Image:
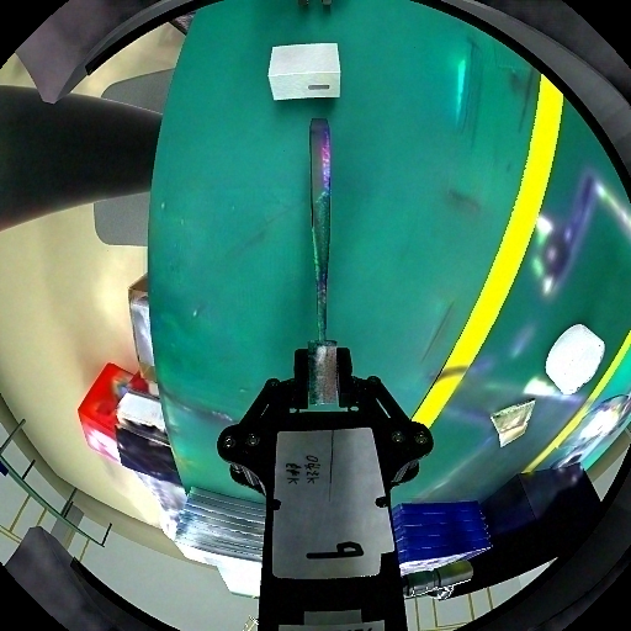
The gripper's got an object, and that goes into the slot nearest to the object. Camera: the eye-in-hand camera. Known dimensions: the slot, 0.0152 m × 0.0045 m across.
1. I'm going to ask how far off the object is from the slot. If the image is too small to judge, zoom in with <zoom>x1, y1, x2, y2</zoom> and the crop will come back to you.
<zoom>240, 60, 370, 190</zoom>
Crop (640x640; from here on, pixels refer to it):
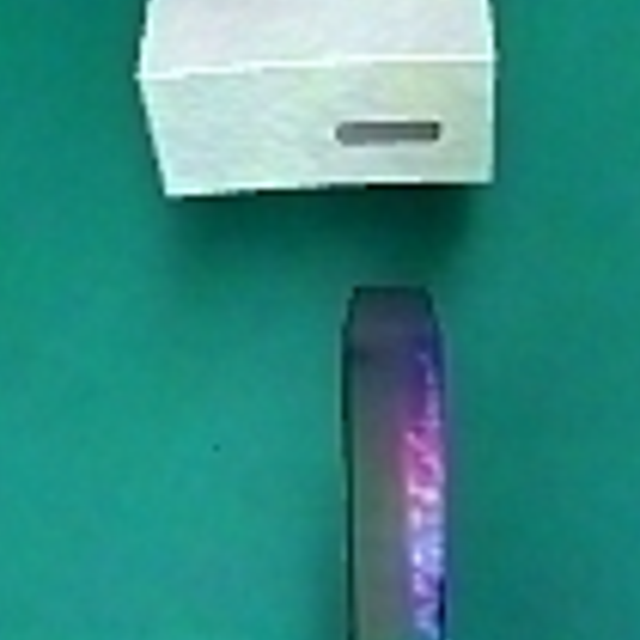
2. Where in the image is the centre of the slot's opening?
(388, 132)
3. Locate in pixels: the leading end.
(391, 289)
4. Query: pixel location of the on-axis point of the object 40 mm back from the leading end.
(396, 550)
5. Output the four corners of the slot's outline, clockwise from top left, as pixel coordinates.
(334, 123), (441, 120), (441, 142), (336, 145)
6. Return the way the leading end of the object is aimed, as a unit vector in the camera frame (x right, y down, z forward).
[-0.01, -0.99, -0.12]
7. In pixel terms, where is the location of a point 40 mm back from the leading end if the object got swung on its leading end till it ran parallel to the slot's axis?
(396, 522)
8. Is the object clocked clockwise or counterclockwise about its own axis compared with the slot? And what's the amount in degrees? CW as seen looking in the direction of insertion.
clockwise, 9°
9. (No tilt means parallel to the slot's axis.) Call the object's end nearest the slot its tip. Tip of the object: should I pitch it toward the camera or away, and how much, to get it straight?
Away, 10°
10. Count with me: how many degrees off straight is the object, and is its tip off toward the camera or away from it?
10 degrees, toward the camera.
